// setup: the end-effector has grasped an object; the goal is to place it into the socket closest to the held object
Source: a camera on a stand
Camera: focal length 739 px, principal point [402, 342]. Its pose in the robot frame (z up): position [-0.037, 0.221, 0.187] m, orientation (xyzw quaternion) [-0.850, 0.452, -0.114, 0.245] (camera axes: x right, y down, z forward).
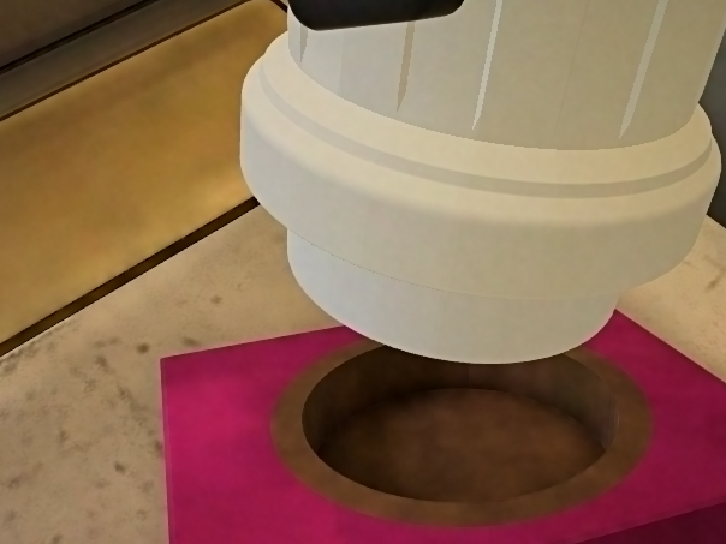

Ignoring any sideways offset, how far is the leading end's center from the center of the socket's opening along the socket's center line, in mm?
30.0 mm
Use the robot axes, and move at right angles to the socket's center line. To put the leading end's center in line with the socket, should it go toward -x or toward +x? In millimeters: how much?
0.3 mm +x
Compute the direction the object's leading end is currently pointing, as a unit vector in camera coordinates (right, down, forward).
[-0.12, 0.77, 0.62]
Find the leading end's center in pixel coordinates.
[453, 257]
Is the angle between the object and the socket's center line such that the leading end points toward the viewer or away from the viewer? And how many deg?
12° away
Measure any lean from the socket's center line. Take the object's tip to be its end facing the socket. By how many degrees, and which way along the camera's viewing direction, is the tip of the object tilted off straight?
12° away from the camera
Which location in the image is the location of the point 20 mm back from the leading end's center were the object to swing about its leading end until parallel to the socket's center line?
[450, 142]
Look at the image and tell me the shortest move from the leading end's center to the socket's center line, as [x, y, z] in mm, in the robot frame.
[0.3, -0.2, -0.1]
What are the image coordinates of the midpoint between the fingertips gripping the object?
[547, 29]
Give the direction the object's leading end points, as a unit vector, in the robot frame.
[-0.36, -0.07, -0.93]
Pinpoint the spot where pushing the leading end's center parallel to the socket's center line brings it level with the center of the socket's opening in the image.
[456, 403]
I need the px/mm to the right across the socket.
5.2
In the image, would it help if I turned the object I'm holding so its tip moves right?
Yes
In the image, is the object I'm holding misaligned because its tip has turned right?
No
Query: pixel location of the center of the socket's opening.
[457, 402]
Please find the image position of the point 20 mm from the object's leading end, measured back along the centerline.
[473, 151]
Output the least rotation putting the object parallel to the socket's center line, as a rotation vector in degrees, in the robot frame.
[-14, 5, 5]
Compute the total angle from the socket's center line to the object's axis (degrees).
16
